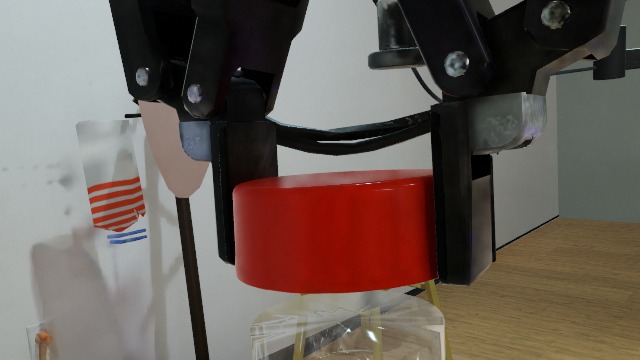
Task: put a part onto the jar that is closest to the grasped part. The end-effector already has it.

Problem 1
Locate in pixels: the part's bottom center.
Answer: [349, 264]

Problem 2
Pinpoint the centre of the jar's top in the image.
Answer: [346, 319]

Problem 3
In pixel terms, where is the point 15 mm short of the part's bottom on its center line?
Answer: [345, 204]

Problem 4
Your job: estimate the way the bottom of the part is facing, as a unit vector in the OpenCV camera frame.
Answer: [0.06, 1.00, 0.06]

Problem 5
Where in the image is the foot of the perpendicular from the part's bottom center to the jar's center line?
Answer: [342, 260]

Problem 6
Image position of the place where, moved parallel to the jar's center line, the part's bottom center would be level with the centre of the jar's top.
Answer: [353, 325]

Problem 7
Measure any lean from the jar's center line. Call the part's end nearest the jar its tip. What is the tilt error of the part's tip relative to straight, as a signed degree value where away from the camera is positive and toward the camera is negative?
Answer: -3.8°

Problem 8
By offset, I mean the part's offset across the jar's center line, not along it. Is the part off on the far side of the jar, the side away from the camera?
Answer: No

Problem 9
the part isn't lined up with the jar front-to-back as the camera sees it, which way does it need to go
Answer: back, away from the camera

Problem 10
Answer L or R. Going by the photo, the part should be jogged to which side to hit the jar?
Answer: L

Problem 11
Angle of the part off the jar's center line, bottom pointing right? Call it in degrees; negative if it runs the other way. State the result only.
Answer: -0.3
